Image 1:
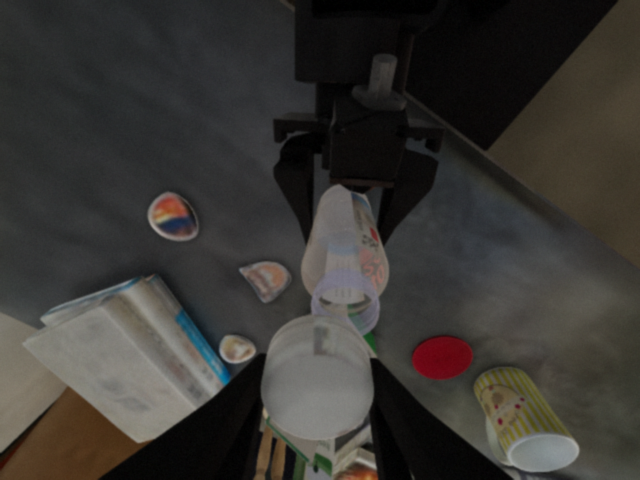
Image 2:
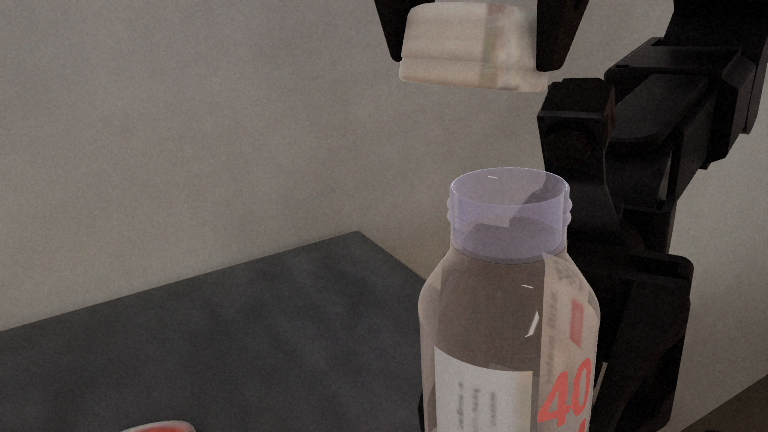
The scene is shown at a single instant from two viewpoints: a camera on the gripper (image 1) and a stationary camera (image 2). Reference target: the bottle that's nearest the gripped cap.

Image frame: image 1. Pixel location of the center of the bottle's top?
(345, 314)
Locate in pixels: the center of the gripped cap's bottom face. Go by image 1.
(317, 358)
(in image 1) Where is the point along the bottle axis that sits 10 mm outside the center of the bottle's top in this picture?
(345, 328)
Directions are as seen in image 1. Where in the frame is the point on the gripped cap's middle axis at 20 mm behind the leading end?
(317, 397)
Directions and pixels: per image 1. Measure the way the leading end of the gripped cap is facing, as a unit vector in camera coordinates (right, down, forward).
[0.01, -0.23, 0.97]
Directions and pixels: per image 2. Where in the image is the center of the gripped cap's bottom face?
(470, 87)
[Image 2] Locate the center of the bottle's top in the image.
(508, 184)
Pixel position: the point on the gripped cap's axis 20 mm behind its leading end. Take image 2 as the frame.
(479, 13)
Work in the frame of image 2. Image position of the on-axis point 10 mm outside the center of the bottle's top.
(508, 152)
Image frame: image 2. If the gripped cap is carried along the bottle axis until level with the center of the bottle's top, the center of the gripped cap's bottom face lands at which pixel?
(471, 180)
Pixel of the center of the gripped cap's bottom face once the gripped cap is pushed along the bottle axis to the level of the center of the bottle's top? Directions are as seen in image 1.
(322, 313)
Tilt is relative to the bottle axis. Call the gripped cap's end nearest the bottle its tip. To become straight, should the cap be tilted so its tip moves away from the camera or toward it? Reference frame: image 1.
It should be tilted so its tip moves toward the camera.
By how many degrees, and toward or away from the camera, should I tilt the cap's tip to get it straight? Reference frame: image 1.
10 degrees, toward the camera.
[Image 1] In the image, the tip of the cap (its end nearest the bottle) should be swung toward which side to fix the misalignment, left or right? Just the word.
right
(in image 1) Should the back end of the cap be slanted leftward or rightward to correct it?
It should be slanted leftward.
